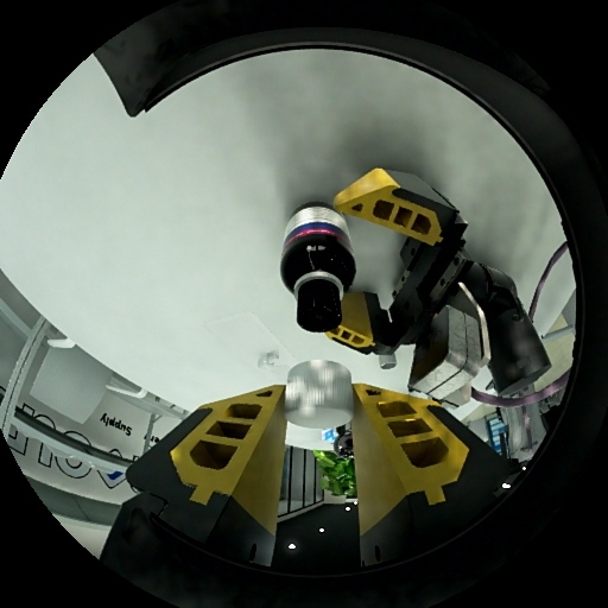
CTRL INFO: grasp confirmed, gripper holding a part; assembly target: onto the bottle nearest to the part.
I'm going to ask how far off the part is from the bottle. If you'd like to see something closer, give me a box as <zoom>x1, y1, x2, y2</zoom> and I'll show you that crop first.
<zoom>250, 260, 440, 450</zoom>
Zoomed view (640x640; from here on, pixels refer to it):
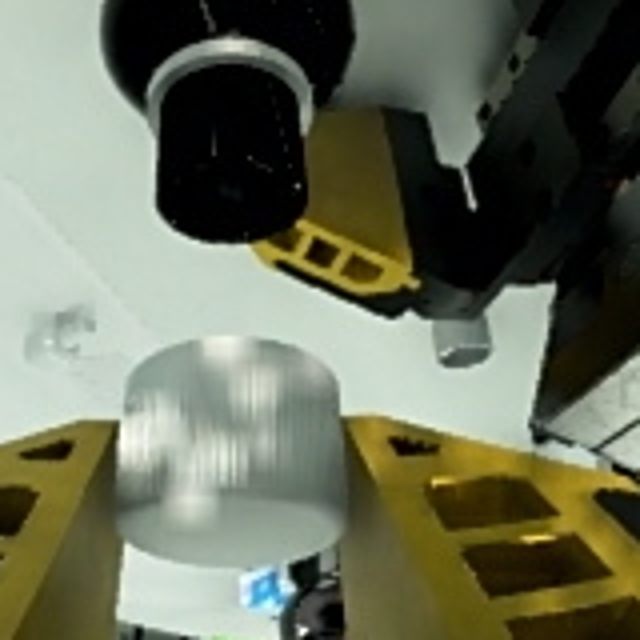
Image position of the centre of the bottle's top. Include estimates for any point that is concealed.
(231, 202)
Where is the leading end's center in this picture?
(231, 395)
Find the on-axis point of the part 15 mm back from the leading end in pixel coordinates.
(230, 502)
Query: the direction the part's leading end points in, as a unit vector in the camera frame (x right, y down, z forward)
[0.05, -0.66, 0.75]
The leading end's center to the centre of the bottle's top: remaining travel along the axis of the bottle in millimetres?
30.9 mm
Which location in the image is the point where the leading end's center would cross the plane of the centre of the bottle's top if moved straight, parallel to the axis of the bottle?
(229, 204)
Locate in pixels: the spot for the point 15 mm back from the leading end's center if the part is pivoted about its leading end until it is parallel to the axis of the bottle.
(232, 507)
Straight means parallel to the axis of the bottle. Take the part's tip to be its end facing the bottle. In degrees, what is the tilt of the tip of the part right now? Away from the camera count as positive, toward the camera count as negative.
+8°
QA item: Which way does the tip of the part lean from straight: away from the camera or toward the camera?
The tip leans 8° away from the camera.
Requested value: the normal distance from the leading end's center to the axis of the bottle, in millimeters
0.6 mm
